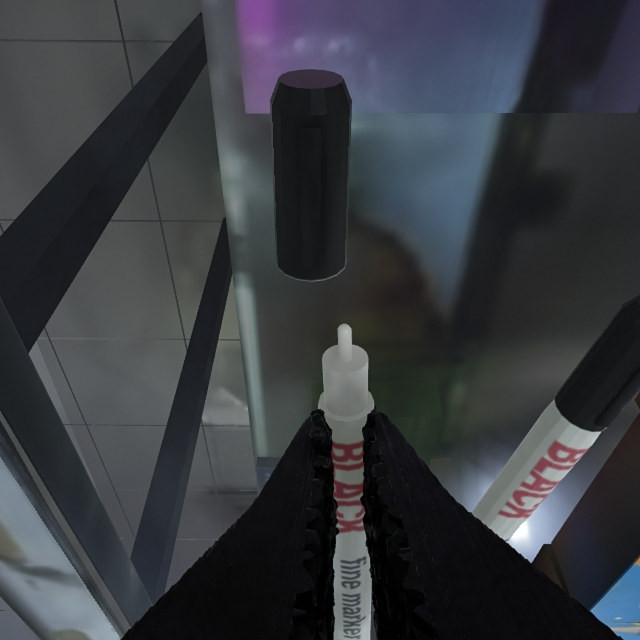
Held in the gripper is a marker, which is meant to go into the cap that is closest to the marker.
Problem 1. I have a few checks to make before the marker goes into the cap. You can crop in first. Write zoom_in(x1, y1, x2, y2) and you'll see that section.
zoom_in(240, 190, 500, 450)
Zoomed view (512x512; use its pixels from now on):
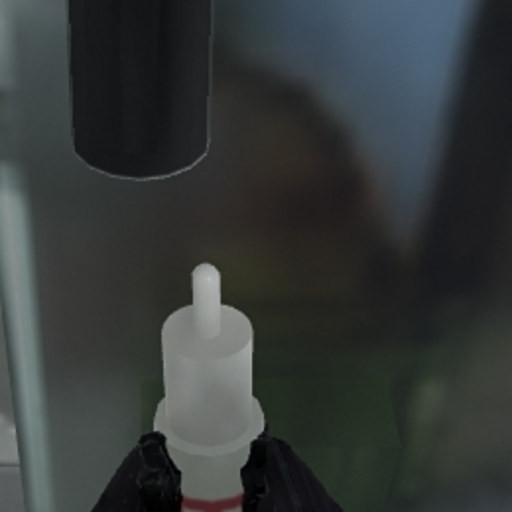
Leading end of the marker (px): (205, 265)
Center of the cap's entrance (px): (140, 142)
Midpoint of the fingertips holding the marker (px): (210, 484)
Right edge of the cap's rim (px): (199, 143)
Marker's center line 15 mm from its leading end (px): (208, 406)
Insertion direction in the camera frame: [0.01, -0.76, -0.65]
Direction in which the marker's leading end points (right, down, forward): [-0.05, -0.82, -0.57]
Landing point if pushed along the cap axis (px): (210, 169)
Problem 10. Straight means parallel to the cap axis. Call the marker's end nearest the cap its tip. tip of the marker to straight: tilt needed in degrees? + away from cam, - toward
-5°
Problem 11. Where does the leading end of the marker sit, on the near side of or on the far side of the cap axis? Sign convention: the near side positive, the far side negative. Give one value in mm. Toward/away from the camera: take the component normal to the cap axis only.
3
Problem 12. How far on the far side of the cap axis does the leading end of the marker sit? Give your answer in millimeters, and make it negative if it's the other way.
-3
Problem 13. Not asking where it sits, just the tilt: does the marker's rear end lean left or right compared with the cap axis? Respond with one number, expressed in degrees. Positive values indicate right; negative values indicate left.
3
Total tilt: 6 degrees
